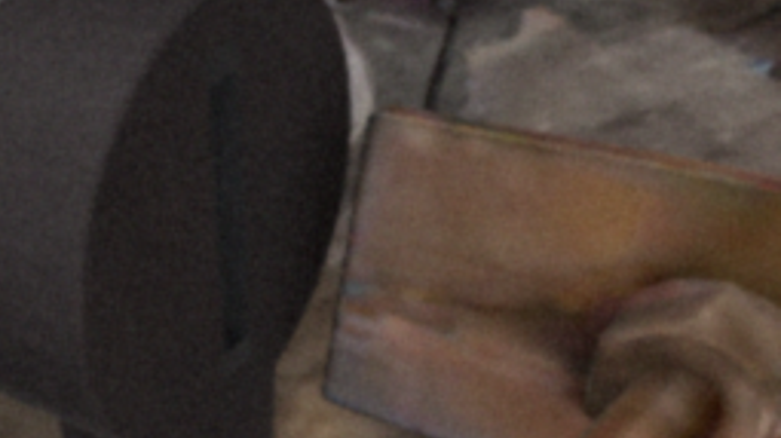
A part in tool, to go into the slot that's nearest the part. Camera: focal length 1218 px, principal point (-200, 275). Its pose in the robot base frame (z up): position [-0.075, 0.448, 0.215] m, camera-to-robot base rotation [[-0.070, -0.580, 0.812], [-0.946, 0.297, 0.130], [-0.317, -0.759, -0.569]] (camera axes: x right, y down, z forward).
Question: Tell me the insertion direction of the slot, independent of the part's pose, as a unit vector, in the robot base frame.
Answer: [0.77, 0.64, 0.00]
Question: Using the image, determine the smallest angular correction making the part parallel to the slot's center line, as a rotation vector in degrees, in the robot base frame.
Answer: [-1, 1, 0]
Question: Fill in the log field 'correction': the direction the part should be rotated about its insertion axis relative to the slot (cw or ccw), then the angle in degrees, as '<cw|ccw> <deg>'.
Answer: ccw 13.4
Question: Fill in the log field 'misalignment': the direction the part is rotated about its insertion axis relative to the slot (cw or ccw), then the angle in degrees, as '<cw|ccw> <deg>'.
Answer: cw 13.4
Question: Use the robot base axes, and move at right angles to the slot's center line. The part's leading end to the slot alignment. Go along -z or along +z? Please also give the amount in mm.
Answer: +z, 7 mm
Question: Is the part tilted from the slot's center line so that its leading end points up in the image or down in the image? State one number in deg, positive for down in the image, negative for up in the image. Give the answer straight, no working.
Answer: -1.3
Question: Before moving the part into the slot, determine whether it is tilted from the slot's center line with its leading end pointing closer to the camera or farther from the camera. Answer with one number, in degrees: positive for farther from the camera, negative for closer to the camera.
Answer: -1.2
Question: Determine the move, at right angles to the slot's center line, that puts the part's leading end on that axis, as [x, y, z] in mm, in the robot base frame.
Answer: [-3.4, 4.0, 6.9]
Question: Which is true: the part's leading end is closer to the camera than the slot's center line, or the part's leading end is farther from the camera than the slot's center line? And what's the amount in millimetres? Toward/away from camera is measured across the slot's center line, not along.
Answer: farther, 9 mm
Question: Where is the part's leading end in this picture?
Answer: (349, 257)
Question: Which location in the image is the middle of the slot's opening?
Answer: (230, 219)
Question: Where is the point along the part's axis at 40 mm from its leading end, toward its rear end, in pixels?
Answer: (631, 335)
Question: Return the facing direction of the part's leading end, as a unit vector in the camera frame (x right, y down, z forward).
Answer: [-0.67, -0.28, 0.69]
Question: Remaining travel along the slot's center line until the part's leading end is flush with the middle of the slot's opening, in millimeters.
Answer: 17 mm
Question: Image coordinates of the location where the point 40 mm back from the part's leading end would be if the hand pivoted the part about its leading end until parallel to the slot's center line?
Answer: (632, 328)
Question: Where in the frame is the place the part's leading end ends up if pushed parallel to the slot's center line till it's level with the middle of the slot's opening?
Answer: (251, 233)
